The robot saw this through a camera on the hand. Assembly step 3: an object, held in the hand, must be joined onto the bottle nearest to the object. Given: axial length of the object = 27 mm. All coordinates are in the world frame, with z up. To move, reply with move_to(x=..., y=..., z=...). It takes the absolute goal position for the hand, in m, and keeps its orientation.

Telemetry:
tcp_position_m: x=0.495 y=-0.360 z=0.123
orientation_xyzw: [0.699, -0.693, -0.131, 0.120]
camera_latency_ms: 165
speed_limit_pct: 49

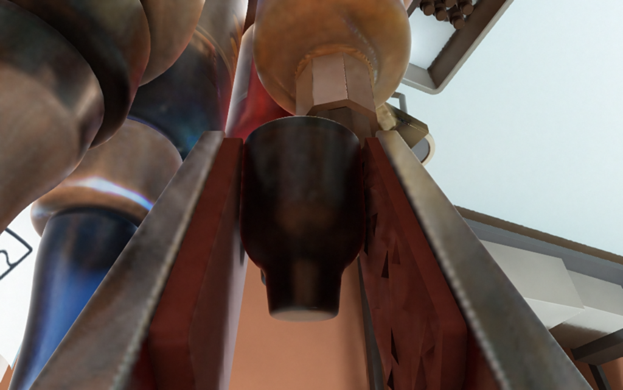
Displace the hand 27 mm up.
move_to(x=0.495, y=-0.360, z=0.150)

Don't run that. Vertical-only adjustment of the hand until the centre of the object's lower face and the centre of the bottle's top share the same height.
move_to(x=0.495, y=-0.360, z=0.118)
